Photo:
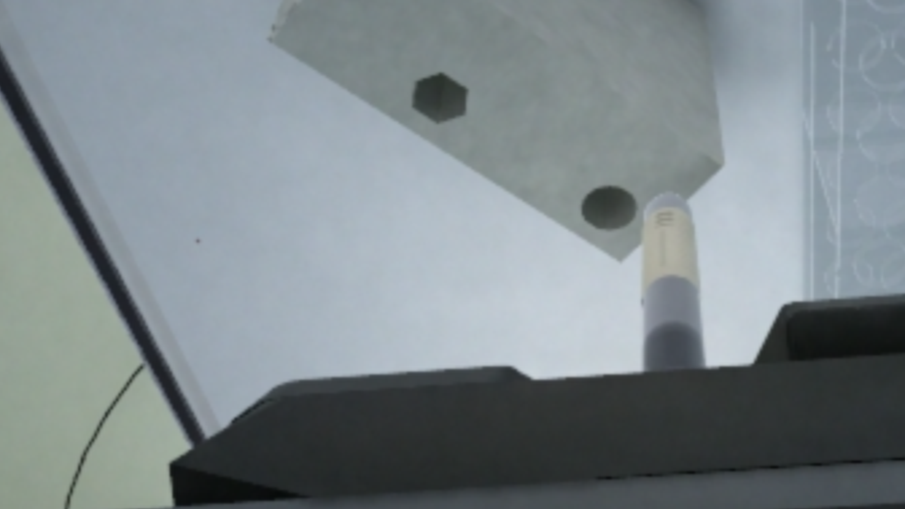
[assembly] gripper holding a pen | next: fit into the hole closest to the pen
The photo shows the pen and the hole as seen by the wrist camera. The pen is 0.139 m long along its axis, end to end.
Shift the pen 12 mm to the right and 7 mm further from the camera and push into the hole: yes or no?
No. That move goes the wrong way. Swing the pen's rear end 17.0° further from the camera, pivoting on its leading end. Move the pen 12 mm to the left and 7 mm further from the camera. Then push it straight in.
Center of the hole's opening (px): [609, 208]
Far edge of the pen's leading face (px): [668, 233]
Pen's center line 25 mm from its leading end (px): [670, 260]
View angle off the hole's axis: 37.2°
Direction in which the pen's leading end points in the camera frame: [0.00, -0.42, 0.91]
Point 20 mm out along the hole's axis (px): [610, 270]
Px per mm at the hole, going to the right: 4.8
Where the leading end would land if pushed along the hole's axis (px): [666, 180]
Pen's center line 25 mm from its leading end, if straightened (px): [673, 294]
